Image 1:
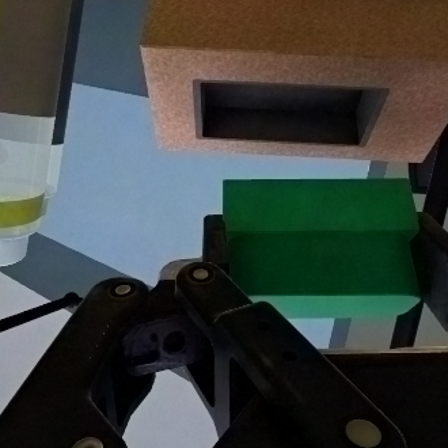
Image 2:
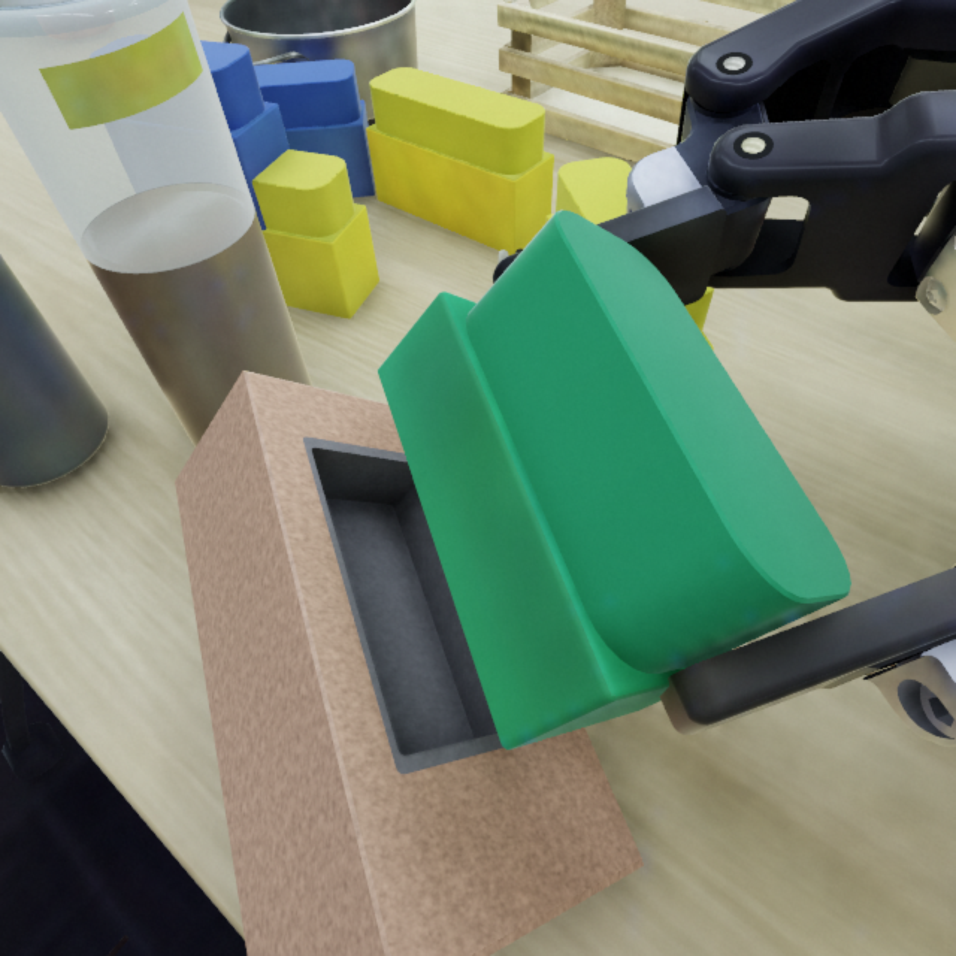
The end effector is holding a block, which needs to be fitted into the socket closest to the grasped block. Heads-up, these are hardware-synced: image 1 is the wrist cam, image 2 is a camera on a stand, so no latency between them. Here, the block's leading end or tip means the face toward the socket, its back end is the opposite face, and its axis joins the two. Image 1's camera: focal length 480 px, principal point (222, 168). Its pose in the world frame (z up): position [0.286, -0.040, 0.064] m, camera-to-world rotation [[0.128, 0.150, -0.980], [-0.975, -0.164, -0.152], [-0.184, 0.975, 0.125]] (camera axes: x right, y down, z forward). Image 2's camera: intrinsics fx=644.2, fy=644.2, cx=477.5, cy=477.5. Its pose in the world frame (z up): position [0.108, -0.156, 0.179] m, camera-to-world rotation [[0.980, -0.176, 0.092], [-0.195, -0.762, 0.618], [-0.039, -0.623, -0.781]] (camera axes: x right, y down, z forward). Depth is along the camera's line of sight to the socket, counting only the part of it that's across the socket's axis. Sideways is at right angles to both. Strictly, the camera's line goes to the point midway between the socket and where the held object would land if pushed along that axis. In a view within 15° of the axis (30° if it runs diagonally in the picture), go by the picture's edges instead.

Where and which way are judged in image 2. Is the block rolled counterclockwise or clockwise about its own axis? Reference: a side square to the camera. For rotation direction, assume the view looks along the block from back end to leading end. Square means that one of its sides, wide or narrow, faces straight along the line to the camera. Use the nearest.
clockwise
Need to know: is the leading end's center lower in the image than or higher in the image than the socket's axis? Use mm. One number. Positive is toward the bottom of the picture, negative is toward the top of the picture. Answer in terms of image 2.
3.8
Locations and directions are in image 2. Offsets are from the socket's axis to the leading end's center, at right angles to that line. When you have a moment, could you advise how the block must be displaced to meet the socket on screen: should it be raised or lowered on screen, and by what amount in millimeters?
Raised, 3.8 mm
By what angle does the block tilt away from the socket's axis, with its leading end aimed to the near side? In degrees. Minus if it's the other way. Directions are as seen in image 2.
-4
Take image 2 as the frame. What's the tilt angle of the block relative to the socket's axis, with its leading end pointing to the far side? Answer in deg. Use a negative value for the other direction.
4
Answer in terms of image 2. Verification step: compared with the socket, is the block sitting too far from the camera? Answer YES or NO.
NO
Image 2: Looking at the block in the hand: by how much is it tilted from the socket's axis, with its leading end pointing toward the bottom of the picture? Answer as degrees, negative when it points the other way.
-2
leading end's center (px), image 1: (309, 200)
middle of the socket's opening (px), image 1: (285, 115)
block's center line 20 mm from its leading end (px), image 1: (315, 252)
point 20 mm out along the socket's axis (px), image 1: (286, 158)
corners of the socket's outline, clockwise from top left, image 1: (200, 82), (382, 90), (359, 145), (202, 137)
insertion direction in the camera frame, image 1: [0.06, -0.84, 0.54]
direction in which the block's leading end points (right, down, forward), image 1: [-0.01, -0.86, 0.51]
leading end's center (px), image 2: (504, 533)
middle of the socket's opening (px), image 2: (418, 581)
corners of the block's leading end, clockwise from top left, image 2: (375, 367), (505, 397), (642, 709), (503, 751)
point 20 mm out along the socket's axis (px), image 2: (477, 528)
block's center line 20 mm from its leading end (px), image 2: (592, 465)
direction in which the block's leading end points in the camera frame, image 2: [-0.60, 0.54, 0.58]
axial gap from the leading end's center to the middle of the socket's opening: 31.8 mm
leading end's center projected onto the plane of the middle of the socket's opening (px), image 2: (398, 624)
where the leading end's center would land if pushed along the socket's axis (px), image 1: (305, 130)
